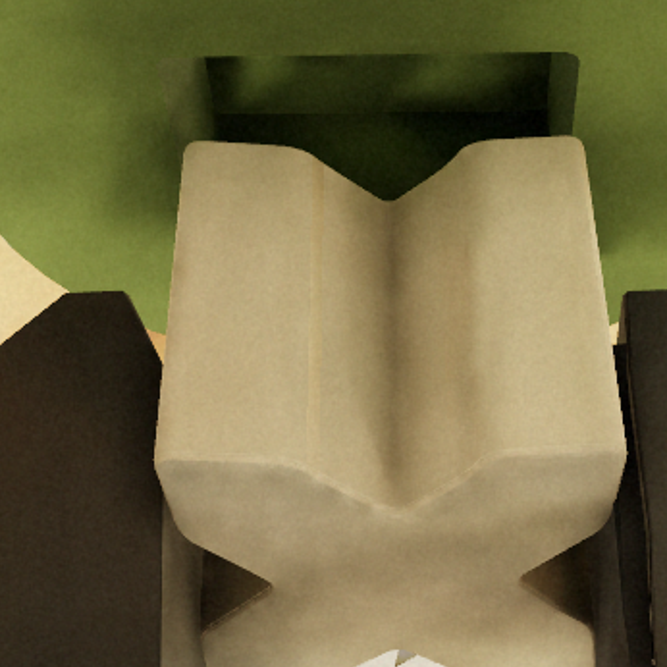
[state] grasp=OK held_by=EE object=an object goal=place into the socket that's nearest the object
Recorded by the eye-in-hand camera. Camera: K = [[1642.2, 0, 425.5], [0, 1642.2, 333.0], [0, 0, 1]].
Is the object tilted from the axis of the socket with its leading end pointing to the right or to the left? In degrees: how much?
left, 1°
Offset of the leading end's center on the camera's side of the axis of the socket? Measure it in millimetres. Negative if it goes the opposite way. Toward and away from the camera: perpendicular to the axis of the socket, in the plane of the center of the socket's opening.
-3.7
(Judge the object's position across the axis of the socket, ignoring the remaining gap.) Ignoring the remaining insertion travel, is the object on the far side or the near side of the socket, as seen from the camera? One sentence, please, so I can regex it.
It is on the far side.
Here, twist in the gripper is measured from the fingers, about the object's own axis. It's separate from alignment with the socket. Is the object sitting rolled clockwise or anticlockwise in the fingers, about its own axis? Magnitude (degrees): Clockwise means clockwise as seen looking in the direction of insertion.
clockwise, 2°
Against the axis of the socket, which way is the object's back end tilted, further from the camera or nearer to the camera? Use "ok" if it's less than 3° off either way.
nearer
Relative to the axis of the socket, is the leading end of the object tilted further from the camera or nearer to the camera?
further
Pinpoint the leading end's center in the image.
[389, 273]
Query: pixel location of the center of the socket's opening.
[376, 176]
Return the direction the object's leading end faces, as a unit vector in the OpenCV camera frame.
[-0.03, -0.75, 0.66]
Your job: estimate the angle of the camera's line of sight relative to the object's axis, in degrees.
46°
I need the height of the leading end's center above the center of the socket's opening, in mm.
5.3 mm
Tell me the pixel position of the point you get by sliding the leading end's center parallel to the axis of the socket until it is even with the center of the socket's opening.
[388, 207]
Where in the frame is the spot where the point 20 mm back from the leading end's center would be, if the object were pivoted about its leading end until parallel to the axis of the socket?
[391, 555]
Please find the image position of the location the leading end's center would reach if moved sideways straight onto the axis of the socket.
[376, 243]
